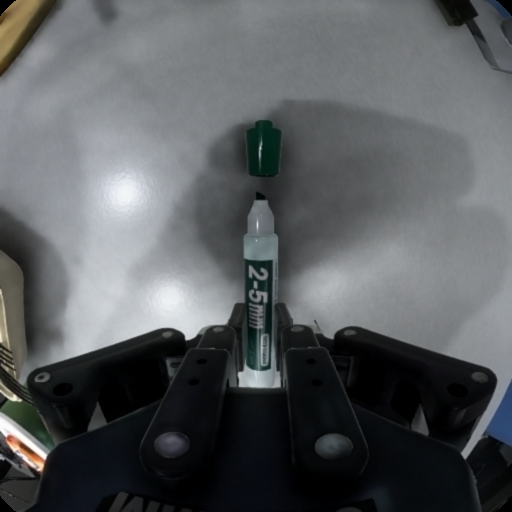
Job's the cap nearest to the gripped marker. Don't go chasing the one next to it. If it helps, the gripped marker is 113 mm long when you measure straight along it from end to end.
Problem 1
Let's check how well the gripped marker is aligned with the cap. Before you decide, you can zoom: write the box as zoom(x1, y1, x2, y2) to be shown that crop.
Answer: zoom(210, 140, 320, 250)
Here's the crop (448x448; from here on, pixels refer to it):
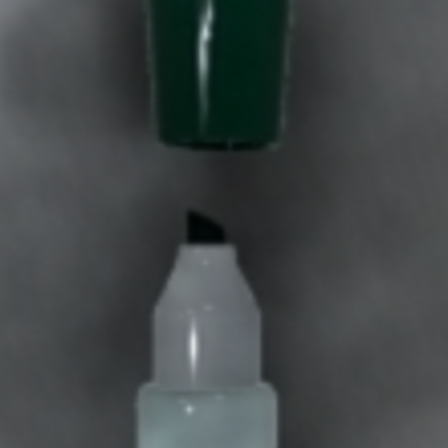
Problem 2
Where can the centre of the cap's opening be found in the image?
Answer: (218, 145)
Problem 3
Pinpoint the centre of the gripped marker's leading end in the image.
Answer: (198, 209)
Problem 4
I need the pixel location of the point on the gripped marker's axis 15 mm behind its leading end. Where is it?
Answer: (199, 329)
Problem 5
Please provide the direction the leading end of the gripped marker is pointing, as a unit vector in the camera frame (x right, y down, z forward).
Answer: [-0.01, -0.98, -0.18]
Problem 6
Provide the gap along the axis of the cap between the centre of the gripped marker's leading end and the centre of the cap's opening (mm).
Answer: 7.9
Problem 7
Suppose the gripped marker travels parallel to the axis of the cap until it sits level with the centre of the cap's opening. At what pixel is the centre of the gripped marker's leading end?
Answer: (199, 145)
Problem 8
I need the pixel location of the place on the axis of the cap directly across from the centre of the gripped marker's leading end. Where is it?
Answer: (217, 209)
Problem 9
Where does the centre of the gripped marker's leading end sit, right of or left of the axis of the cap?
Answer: Left
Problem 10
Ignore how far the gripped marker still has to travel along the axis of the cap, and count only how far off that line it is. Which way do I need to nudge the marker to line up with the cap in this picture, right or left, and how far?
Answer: Right, 2.3 mm
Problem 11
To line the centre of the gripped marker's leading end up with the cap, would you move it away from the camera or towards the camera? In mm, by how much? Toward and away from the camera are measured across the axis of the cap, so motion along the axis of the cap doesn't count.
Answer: Hard to tell from this view: somewhere between 16.0 mm towards and 12.0 mm away. A closer look or another angle would help.
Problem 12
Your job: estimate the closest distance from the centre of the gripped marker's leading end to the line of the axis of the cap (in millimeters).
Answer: 2.3
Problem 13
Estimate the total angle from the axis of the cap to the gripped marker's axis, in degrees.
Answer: 4
